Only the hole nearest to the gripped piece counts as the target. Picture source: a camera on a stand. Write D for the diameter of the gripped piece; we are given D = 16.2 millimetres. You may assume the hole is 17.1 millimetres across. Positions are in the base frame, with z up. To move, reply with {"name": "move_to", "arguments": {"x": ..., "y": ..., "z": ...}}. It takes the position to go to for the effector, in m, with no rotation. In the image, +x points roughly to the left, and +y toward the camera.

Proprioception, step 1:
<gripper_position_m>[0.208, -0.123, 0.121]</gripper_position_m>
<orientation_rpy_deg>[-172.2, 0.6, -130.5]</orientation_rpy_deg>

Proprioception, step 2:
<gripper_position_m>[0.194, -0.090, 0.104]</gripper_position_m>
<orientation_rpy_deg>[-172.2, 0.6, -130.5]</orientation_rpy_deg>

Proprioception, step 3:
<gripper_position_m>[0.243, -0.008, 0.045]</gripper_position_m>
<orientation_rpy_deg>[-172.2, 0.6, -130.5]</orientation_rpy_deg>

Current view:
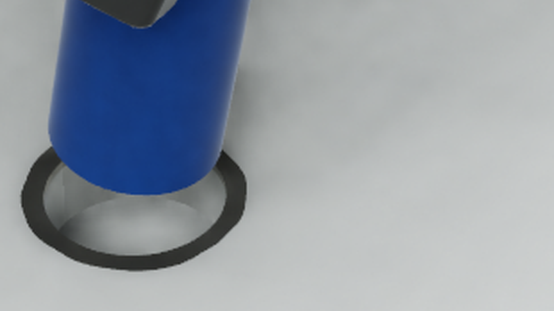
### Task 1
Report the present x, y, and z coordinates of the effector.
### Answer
[0.243, -0.008, 0.045]
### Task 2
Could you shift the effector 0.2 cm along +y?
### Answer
{"name": "move_to", "arguments": {"x": 0.243, "y": -0.006, "z": 0.045}}
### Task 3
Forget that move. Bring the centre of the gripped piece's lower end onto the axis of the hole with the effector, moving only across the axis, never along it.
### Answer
{"name": "move_to", "arguments": {"x": 0.243, "y": -0.008, "z": 0.045}}
